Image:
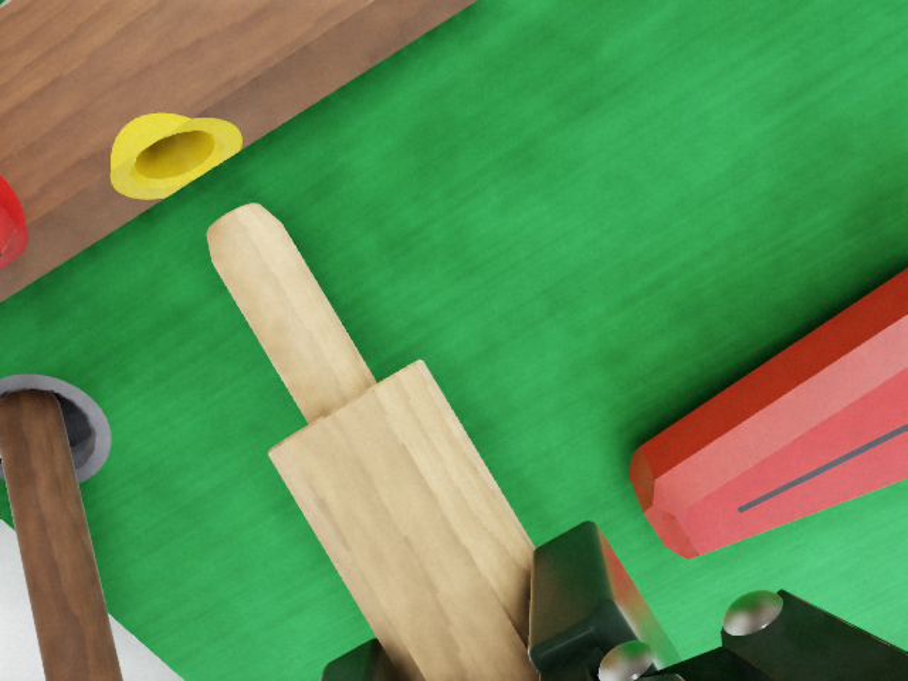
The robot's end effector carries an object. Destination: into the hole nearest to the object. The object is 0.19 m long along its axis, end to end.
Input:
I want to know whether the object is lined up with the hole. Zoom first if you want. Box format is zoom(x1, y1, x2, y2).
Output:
zoom(0, 70, 510, 580)
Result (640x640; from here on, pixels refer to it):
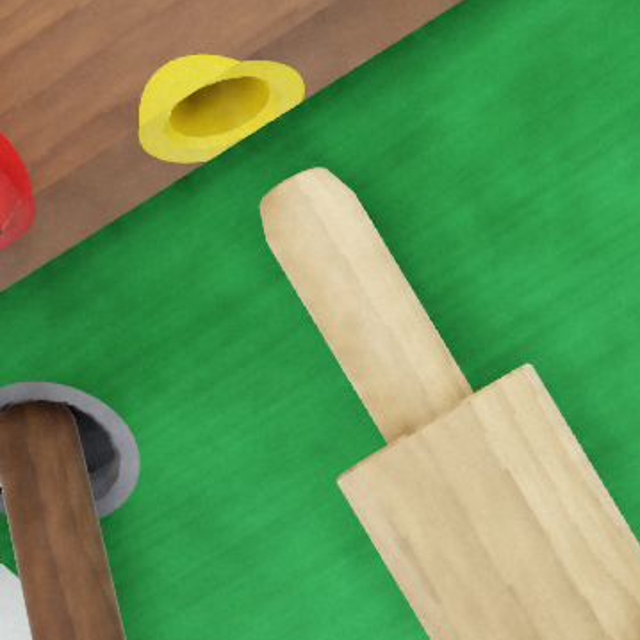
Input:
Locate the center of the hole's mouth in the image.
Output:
[223, 112]
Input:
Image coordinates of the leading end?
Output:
[291, 185]
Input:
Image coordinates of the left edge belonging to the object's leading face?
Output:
[253, 206]
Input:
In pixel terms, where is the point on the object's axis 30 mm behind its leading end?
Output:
[483, 505]
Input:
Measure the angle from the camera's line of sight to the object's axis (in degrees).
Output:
76.9°
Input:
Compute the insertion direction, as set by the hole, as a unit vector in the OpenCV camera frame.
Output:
[-0.43, -0.87, 0.24]
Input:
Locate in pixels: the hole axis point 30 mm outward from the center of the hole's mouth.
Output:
[367, 436]
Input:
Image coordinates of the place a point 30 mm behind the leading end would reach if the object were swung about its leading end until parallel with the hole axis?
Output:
[445, 521]
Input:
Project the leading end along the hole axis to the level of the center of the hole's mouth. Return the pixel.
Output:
[251, 98]
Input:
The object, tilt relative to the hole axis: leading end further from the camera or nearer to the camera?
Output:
Nearer
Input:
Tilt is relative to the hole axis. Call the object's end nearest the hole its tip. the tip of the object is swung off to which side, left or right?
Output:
left
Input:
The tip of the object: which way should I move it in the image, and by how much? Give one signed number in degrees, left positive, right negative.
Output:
-6.5°
